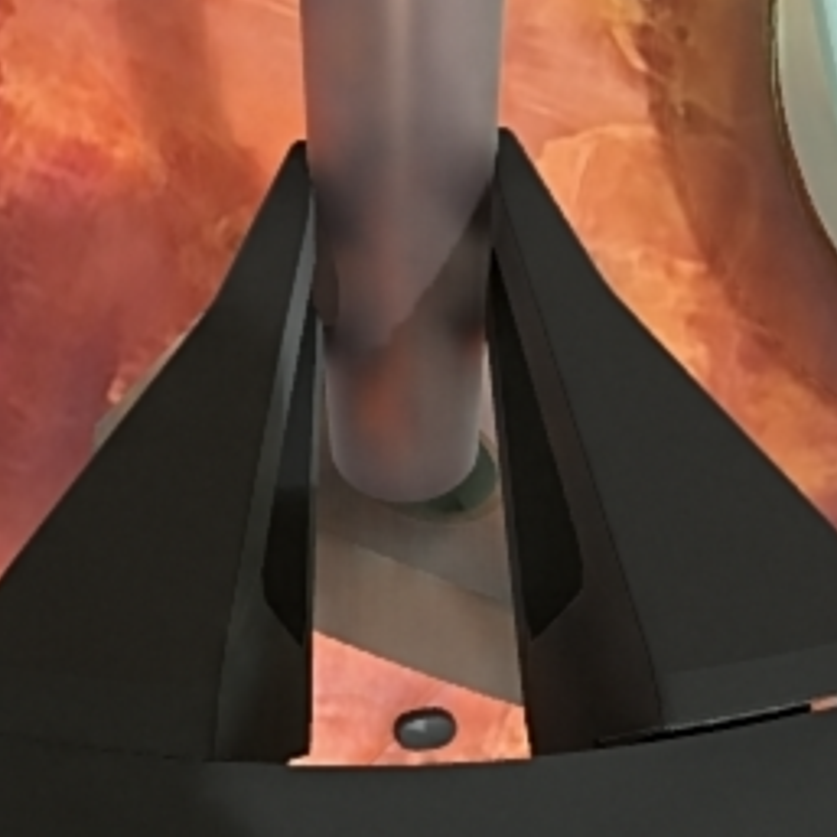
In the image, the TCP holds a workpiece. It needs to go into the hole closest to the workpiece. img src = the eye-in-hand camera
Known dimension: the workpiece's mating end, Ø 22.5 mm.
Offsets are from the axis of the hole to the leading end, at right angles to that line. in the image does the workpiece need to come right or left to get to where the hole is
right
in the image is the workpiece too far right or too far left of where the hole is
too far left
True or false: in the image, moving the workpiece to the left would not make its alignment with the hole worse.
False
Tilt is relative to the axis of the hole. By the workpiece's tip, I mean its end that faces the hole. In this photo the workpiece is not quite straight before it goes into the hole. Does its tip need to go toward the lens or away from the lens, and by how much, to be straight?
Toward the lens, 13°
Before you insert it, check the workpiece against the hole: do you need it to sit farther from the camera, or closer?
Farther
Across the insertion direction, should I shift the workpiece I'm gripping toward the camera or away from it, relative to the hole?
I should shift it away from the camera.
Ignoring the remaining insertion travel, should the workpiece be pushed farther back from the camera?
Yes.
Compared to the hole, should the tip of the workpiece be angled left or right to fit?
Left.
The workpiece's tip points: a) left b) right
b
